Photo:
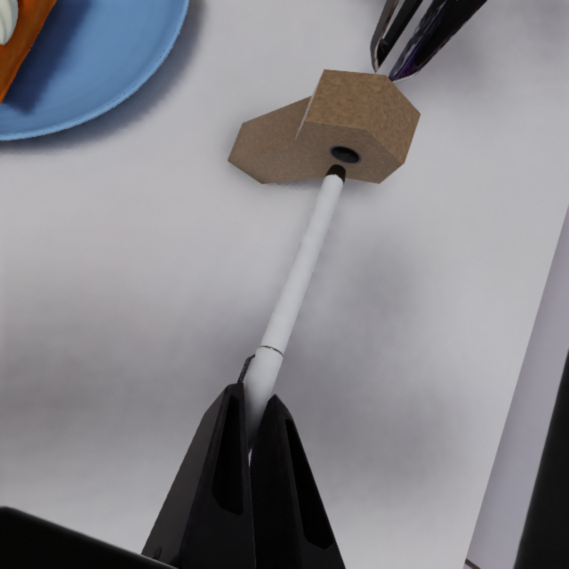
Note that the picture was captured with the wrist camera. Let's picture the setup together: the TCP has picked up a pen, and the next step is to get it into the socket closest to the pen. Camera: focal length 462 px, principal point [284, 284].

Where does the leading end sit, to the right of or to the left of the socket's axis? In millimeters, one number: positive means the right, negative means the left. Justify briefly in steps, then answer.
Leading end at [338, 167], socket at [345, 154]
Gap along the axis ≈ 5.0 mm
Pushed straight in, it lands at [342, 157]
Its miss has a component of 1.7 px to the left
Scale that way ≈ 2.29 px/mm
Offset = 1.7 / 2.29 = 0.7 mm
=> -0.7

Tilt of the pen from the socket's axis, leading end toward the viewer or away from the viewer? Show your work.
If it were straight, the pen would be seen about 65° from end-on
It's seen about 46° from end-on
Its rear end leans 65 - 46 = 19° toward the viewer, so its leading end points away from the viewer
=> Away

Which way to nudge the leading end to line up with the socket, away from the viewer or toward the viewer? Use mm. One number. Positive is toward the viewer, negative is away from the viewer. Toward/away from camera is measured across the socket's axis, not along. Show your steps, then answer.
Leading end at [338, 167], socket at [345, 154]
Gap along the axis ≈ 5.0 mm
Pushed straight in, it lands at [342, 157]
Its miss has a component of 3.3 px away from the viewer
Scale that way ≈ 1.06 px/mm
Offset = 3.3 / 1.06 = 3.1 mm
=> 3.1
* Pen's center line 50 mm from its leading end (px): [305, 257]
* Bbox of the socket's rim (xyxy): [331, 146, 359, 162]
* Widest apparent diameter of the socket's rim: 29 px
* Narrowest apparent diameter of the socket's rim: 14 px
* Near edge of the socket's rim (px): [347, 148]
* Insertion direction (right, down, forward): [0.34, -0.93, 0.16]
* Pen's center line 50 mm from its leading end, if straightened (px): [301, 272]
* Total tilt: 19°
